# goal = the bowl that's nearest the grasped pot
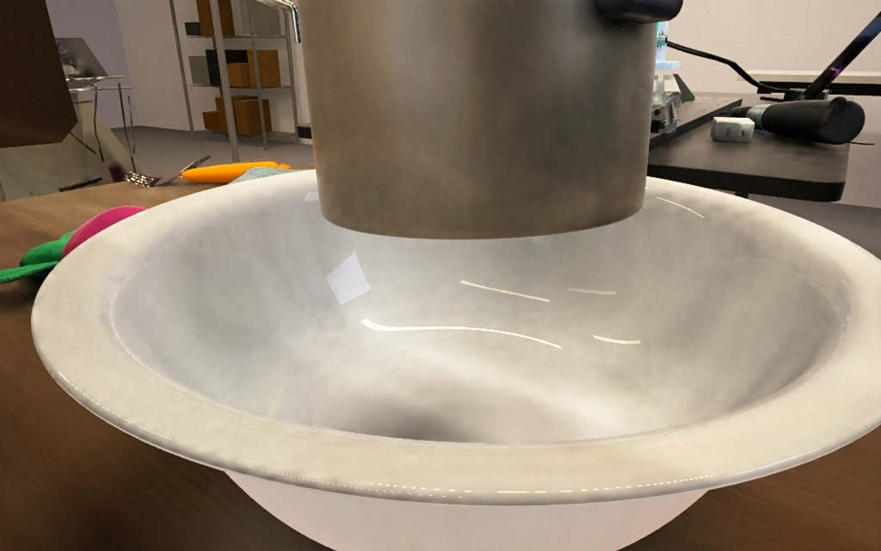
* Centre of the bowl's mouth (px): [465, 226]
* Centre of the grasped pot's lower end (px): [478, 204]
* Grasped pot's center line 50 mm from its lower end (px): [475, 15]
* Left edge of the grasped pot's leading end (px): [326, 209]
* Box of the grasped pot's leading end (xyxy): [322, 183, 642, 241]
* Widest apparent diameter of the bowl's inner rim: 792 px
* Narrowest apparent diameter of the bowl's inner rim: 281 px
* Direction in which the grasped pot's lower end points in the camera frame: [0.04, 0.95, 0.30]
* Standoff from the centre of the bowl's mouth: 0.006 m
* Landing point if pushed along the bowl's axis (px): [478, 225]
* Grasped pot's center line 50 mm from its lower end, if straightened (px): [484, 13]

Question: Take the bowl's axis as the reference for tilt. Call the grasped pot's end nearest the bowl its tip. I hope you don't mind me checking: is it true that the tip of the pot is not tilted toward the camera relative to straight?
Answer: No

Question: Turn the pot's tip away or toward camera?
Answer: away

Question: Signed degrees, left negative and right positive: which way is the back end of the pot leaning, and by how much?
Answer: -2.7°

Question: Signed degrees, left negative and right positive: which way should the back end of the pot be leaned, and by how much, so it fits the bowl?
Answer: +2.7°

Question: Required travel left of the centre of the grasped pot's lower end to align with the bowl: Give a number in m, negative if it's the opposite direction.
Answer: 0.004

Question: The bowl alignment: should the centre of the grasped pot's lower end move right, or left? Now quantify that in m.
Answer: Left, 0.004 m
